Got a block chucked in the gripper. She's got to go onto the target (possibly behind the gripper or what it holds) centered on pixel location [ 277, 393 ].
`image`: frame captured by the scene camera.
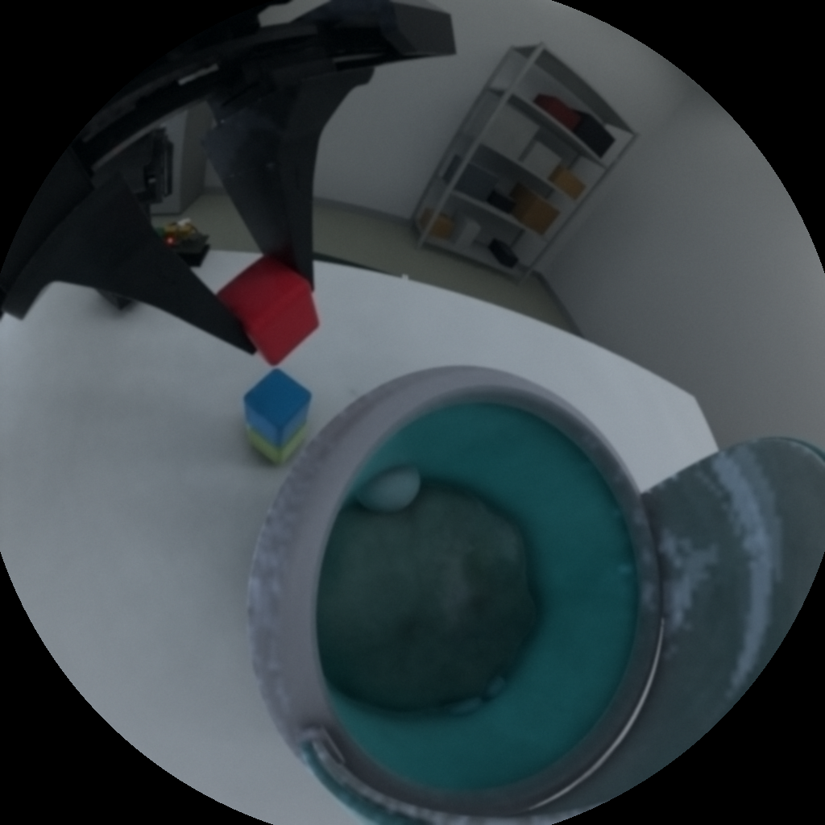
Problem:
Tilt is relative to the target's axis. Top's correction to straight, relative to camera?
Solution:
12° away from the camera.
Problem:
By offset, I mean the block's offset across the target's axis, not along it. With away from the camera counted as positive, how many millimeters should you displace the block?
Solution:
-4 mm
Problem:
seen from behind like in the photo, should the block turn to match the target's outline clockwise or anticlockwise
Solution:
anticlockwise
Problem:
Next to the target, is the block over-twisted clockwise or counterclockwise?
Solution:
clockwise
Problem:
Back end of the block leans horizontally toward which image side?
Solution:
Left
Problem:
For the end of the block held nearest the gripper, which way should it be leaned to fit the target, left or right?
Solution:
right
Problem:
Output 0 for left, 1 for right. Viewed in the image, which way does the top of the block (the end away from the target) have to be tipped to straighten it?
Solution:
1
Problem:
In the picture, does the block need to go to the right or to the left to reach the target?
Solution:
It needs to go to the right.
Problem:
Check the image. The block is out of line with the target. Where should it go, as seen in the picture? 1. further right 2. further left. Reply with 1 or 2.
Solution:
1
